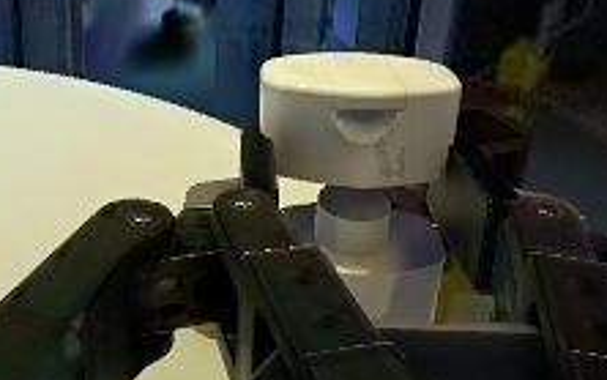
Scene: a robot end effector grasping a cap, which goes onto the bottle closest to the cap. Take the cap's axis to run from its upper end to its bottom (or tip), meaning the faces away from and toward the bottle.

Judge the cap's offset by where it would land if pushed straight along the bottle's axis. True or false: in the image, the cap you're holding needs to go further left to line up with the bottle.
False
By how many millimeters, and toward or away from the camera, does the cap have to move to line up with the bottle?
4.1 mm toward the camera.
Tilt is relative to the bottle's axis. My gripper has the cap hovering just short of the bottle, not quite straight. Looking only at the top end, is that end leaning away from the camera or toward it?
Away from the camera.
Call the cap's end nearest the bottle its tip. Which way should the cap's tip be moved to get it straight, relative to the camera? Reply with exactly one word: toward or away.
away
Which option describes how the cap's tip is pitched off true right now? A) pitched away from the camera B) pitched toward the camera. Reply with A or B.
B
